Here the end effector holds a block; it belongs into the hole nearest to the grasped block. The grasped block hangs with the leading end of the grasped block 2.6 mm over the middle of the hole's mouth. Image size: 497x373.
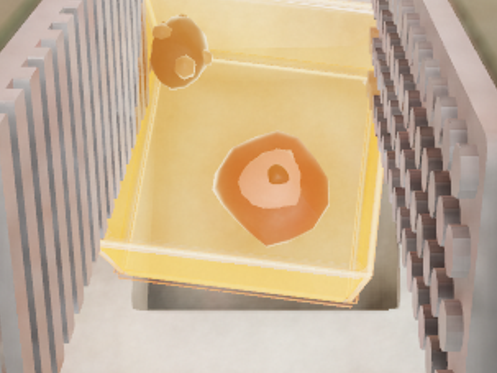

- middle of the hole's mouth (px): (267, 173)
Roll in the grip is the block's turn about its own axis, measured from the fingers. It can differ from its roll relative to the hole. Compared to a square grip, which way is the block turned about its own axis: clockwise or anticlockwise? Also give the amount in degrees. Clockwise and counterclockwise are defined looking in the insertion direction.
7 degrees clockwise
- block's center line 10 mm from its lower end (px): (251, 140)
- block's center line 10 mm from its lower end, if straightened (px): (244, 142)
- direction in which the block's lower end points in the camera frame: [-0.02, 0.33, 0.94]
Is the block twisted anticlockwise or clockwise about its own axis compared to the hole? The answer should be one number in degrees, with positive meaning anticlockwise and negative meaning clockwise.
-7
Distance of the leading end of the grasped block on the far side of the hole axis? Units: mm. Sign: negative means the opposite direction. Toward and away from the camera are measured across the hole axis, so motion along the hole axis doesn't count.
0
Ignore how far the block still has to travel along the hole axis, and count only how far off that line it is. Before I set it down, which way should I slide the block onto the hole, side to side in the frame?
Right
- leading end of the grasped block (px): (252, 173)
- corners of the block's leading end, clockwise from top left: (157, 46), (382, 73), (356, 310), (113, 280)
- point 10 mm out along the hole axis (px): (260, 143)
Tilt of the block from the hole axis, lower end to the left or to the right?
left
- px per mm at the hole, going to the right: 8.2
